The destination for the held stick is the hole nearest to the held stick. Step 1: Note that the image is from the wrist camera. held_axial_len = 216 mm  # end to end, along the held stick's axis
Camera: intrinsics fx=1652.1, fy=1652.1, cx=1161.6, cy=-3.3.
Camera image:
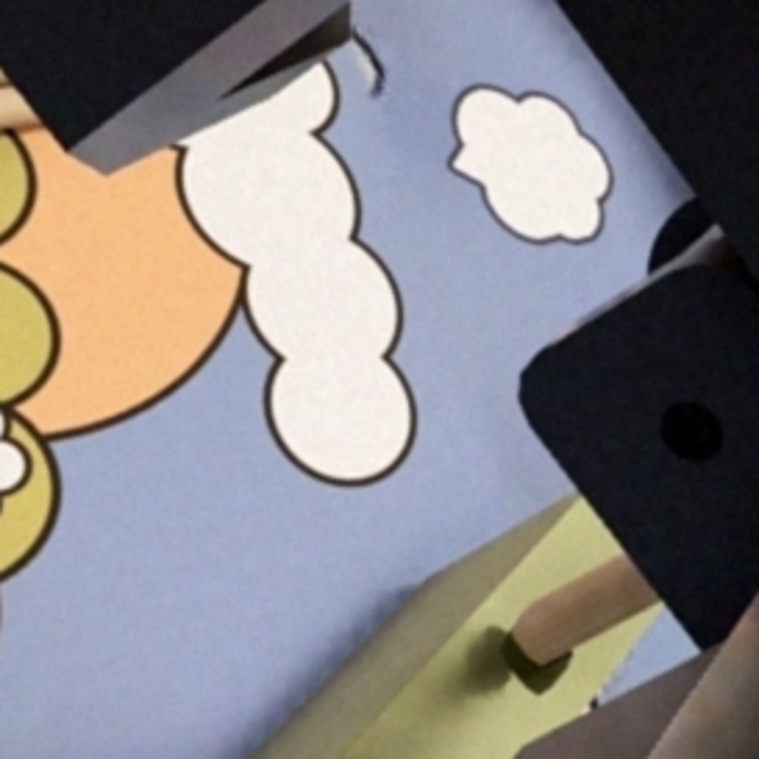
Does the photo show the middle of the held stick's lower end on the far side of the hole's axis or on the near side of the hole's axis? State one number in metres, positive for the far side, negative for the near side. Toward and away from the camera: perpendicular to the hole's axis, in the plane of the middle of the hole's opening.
-0.0044

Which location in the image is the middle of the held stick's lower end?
(534,634)

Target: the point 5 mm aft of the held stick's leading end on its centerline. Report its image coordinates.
(564,618)

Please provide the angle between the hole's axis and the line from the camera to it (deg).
41

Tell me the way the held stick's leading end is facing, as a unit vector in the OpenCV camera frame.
[-0.81, 0.49, 0.31]

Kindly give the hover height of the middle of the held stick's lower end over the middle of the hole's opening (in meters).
0.0058

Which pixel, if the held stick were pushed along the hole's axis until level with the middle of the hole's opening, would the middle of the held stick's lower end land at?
(502,652)
